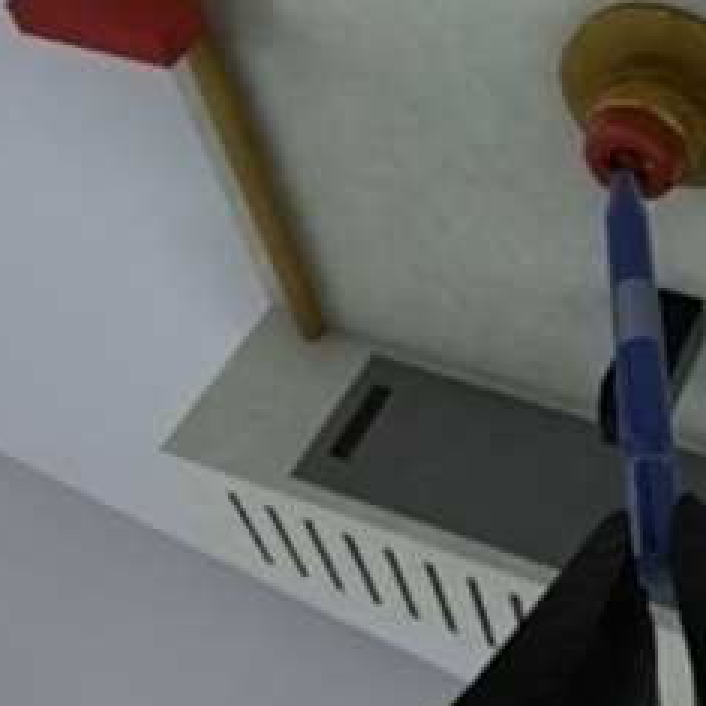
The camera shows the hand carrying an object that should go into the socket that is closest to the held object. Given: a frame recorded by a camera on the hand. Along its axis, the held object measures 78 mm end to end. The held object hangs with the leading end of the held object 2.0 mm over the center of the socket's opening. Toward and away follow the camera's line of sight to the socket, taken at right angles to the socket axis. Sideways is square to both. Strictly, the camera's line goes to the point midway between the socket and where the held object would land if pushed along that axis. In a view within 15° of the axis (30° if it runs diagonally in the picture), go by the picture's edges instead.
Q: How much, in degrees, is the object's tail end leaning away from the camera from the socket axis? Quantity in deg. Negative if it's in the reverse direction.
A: -12
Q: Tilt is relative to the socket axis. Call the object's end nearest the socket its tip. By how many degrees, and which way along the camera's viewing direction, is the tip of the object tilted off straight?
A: 12° away from the camera
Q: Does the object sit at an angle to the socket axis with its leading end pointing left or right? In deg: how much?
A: left, 23 deg
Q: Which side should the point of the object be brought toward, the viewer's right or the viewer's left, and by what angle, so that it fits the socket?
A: The viewer's right, 23°
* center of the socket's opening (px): (625, 169)
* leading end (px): (622, 175)
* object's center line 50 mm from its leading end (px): (643, 404)
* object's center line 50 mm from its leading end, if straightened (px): (498, 394)
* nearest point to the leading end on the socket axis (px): (621, 176)
